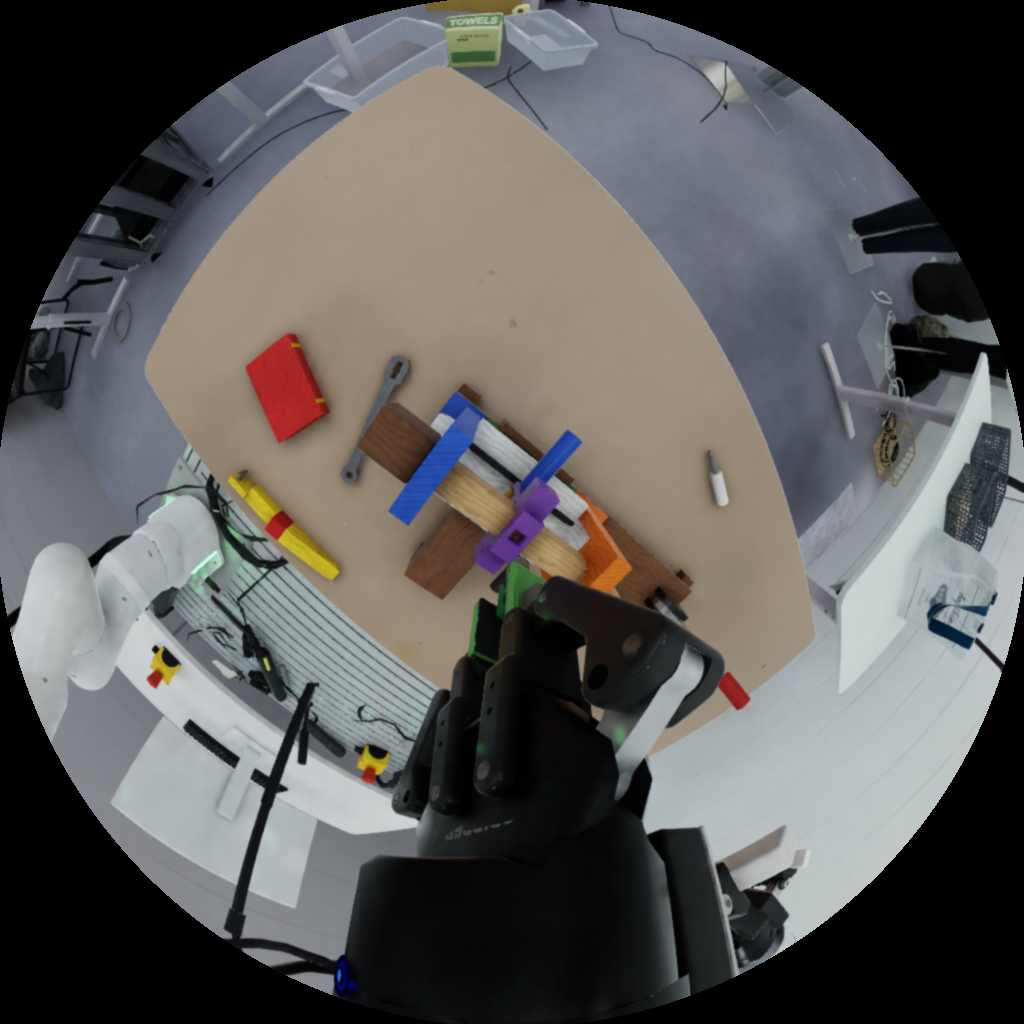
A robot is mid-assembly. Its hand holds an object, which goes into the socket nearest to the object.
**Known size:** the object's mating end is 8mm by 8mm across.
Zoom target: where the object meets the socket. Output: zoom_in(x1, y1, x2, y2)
zoom_in(470, 520, 570, 620)
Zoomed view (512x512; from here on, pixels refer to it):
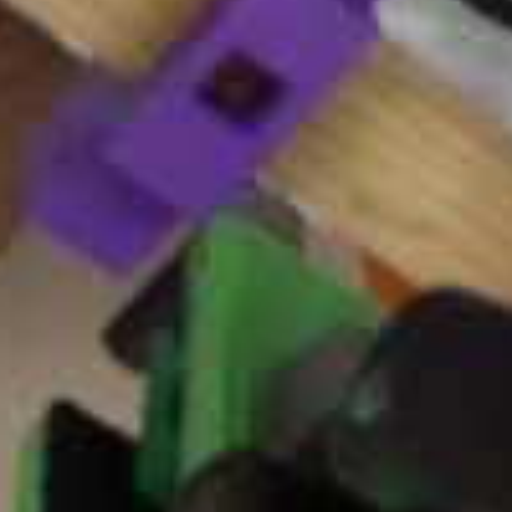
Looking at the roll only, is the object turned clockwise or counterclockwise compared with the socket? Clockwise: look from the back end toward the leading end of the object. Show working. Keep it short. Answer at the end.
Across its leading end, its midline runs from [235, 220] to [276, 193]
Matched to the socket, that would run from [239, 224] to [272, 189]
So it's rolled about 12° clockwise
Final answer: clockwise
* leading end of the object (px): [255, 207]
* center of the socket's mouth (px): [239, 94]
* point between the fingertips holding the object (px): [217, 367]
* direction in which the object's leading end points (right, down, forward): [0.03, -0.38, 0.92]
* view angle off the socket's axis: 26°
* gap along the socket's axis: 30.0 mm
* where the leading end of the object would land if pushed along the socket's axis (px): [239, 93]
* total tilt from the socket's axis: 5°
